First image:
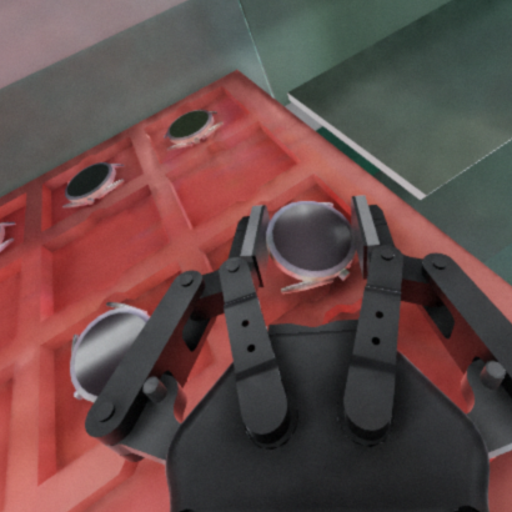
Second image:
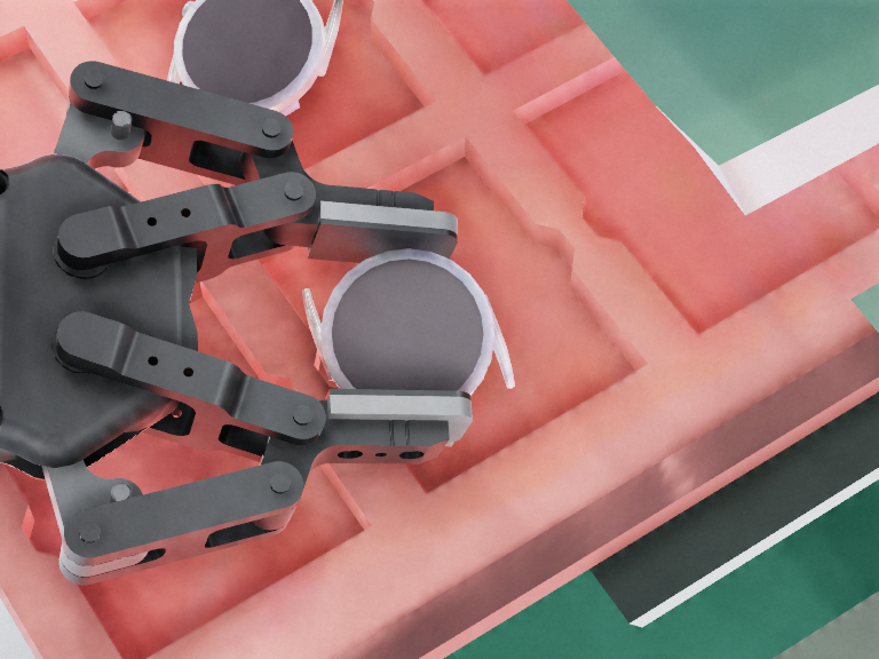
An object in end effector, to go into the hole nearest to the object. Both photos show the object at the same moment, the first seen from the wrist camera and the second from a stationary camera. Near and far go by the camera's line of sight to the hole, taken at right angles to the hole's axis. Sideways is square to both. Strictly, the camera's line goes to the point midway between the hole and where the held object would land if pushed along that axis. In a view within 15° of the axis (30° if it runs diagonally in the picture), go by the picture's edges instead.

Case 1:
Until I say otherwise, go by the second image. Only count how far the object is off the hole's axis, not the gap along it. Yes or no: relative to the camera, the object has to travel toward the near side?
No

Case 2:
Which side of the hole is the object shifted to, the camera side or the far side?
The camera side, 17.7 mm.

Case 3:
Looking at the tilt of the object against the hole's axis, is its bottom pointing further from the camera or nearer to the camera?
Further
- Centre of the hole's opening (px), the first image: [284, 244]
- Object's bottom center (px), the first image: [309, 245]
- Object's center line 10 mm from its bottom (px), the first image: [311, 235]
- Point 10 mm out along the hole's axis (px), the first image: [279, 234]
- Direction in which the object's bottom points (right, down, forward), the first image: [-0.10, 0.62, 0.78]
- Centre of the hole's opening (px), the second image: [446, 306]
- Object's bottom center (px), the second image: [408, 339]
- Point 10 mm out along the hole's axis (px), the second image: [447, 287]
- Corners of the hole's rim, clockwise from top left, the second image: [237, 256], [477, 128], [662, 357], [412, 503]
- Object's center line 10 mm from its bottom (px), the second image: [407, 333]
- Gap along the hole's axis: 11.8 mm
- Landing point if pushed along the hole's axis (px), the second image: [408, 361]
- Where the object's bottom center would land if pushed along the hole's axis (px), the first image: [313, 256]
